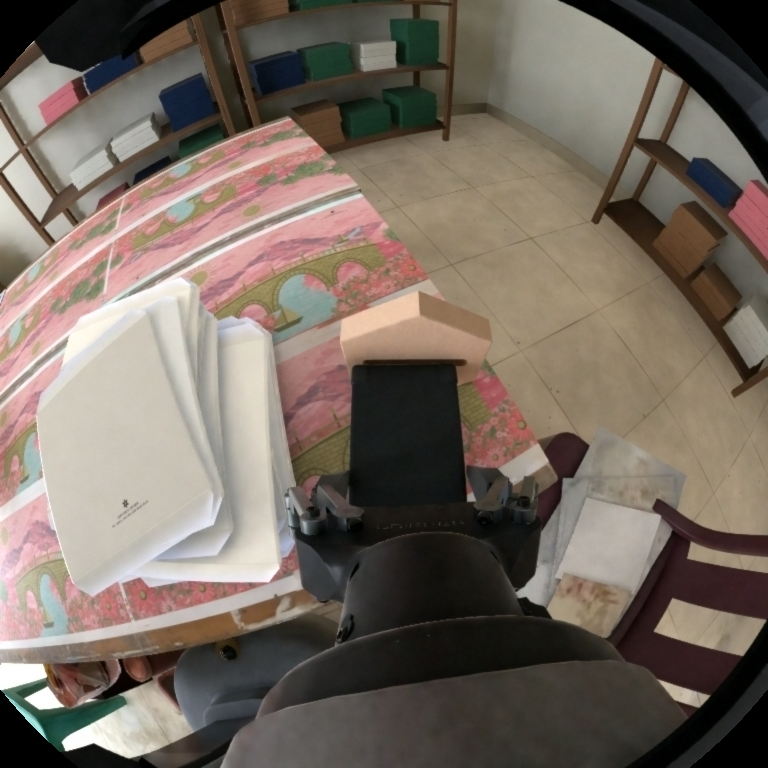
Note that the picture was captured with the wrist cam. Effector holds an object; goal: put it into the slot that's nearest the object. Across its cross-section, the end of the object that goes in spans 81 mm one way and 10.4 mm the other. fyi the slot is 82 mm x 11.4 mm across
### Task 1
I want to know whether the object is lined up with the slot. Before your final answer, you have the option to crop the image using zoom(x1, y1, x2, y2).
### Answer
zoom(260, 310, 480, 530)
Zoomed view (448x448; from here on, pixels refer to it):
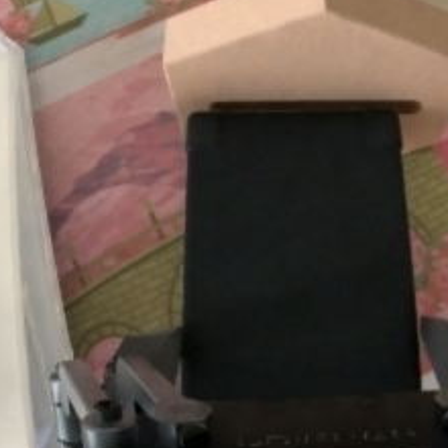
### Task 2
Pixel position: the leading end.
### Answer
(292, 111)
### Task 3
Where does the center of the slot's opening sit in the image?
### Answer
(316, 107)
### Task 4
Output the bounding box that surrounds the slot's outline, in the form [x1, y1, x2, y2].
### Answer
[207, 100, 424, 115]
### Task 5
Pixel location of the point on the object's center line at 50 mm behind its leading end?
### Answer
(297, 236)
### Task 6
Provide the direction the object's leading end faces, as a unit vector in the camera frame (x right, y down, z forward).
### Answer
[-0.01, -0.89, 0.45]
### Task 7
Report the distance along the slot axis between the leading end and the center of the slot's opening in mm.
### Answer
1.7 mm
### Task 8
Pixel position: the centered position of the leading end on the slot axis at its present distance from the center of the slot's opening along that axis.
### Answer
(316, 111)
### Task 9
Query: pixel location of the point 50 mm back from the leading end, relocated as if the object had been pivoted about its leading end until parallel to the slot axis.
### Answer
(294, 237)
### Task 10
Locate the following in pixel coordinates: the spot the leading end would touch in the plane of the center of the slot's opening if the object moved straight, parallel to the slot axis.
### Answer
(292, 107)
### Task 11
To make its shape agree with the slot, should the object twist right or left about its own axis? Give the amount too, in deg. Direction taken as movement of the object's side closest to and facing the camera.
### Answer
0 deg
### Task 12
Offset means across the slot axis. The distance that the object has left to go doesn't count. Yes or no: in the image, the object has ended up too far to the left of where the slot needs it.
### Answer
Yes
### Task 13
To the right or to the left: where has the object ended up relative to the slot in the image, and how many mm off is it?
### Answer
To the left, 9.0 mm
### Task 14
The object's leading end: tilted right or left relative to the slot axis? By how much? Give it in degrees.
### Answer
Left, 1 deg
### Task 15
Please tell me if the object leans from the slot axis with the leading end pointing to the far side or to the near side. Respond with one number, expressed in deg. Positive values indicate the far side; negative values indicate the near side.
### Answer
2
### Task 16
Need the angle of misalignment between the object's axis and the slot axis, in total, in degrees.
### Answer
2 deg
